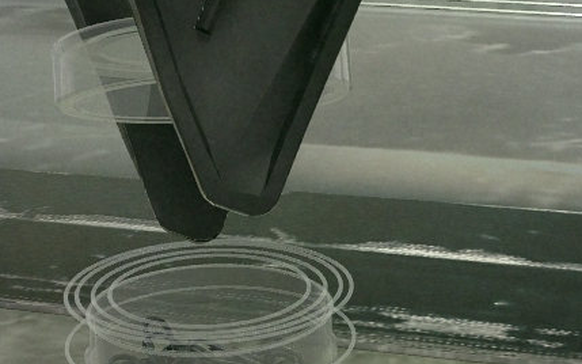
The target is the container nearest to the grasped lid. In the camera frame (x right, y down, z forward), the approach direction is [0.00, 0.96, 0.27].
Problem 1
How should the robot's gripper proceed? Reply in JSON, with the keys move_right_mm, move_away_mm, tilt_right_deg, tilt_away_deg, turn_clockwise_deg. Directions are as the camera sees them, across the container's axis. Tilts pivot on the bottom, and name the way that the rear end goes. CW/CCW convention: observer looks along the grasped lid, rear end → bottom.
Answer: {"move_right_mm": -0.3, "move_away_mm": 2.1, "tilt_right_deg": 2, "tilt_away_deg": -23, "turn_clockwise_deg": 0}
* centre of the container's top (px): [209, 285]
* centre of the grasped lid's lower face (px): [205, 101]
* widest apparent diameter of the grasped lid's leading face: 299 px
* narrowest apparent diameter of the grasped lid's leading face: 47 px
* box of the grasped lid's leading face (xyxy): [54, 73, 352, 123]
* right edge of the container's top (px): [328, 280]
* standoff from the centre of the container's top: 39.6 mm
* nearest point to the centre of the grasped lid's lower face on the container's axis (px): [203, 98]
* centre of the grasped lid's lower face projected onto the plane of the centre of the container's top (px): [211, 288]
